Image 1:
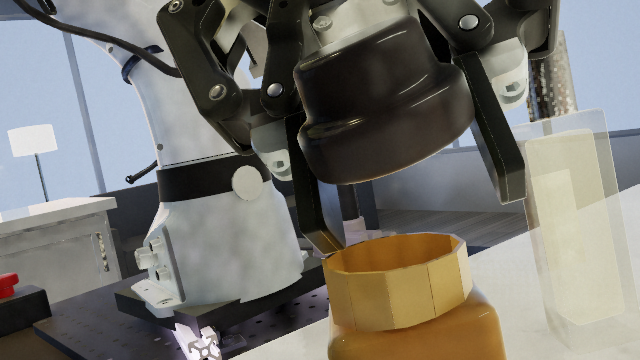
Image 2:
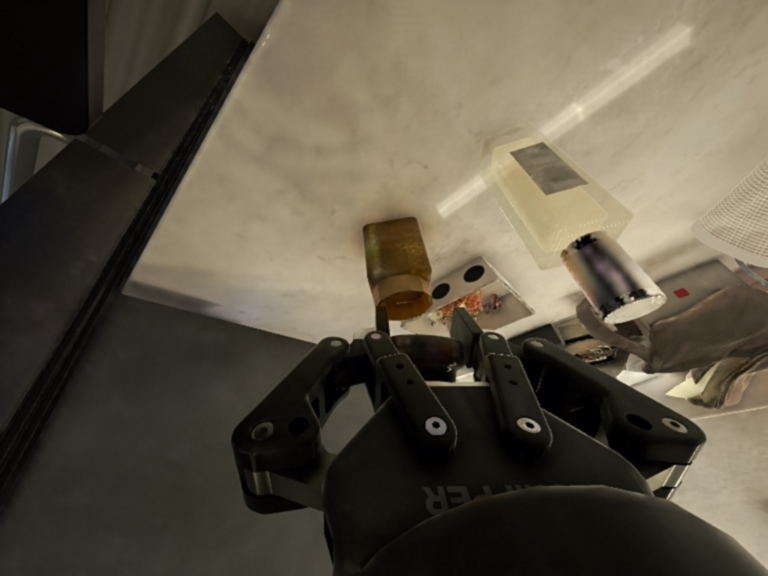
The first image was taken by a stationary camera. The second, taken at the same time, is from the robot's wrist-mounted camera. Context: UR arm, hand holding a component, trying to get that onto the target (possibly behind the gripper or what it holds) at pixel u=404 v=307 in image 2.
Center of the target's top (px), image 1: (391, 250)
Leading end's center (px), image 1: (394, 147)
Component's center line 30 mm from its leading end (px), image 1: (351, 44)
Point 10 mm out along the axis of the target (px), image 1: (384, 214)
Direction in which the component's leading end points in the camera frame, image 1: [0.41, 0.86, 0.30]
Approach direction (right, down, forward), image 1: [0.19, 0.98, 0.09]
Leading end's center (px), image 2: (422, 340)
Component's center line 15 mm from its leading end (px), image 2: (422, 366)
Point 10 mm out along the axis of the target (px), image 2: (407, 320)
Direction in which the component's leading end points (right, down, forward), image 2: [0.06, -0.93, 0.36]
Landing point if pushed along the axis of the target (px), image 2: (413, 302)
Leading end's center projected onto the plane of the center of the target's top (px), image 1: (411, 243)

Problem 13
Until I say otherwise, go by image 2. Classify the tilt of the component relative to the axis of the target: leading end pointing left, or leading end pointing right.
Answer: Right

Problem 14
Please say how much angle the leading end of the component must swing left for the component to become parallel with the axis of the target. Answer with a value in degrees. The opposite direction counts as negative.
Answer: +14

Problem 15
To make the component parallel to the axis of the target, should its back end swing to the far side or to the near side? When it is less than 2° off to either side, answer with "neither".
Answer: Near side

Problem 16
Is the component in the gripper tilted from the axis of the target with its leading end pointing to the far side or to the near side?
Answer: Near side

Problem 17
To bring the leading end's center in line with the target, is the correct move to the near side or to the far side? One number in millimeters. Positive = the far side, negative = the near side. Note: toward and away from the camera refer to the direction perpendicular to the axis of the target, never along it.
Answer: +3.6

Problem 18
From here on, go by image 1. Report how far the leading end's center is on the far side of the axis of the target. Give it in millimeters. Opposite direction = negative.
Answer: +4.7

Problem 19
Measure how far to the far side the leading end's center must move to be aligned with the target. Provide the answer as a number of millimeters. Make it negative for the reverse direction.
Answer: -4.7

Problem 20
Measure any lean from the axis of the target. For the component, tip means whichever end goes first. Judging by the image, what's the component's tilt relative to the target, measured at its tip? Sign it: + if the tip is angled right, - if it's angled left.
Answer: 12°
